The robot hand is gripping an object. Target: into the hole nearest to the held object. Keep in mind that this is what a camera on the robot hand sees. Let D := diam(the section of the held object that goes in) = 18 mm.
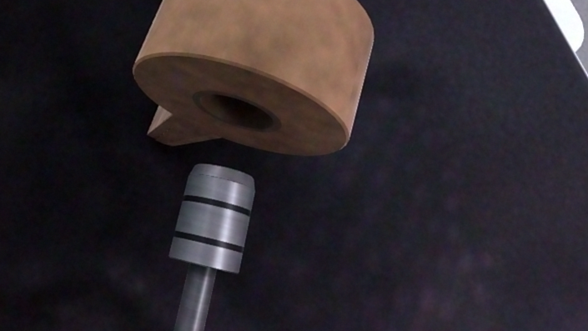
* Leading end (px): [224, 172]
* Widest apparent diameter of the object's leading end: 63 px
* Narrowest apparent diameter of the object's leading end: 11 px
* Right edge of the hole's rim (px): [273, 125]
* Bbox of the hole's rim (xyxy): [199, 94, 273, 129]
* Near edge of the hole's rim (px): [240, 99]
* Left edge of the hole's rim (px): [199, 99]
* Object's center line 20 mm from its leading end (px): [207, 249]
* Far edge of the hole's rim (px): [232, 123]
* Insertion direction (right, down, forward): [0.32, -0.88, 0.34]
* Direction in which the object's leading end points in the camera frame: [0.22, -0.92, 0.32]
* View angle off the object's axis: 81°
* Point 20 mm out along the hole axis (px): [211, 183]
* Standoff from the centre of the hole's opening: 15.3 mm
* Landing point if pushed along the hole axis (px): [241, 120]
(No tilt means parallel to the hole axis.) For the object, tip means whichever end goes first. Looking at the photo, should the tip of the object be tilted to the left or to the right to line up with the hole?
To the right.
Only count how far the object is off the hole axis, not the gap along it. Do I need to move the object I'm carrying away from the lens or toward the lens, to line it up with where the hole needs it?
I need to move it toward the lens.
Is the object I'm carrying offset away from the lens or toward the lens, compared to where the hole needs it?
It's offset away from the lens.
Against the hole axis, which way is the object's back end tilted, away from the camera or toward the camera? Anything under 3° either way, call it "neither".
neither
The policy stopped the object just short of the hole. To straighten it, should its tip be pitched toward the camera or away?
Its tip should be pitched away from the camera.
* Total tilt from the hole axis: 6°
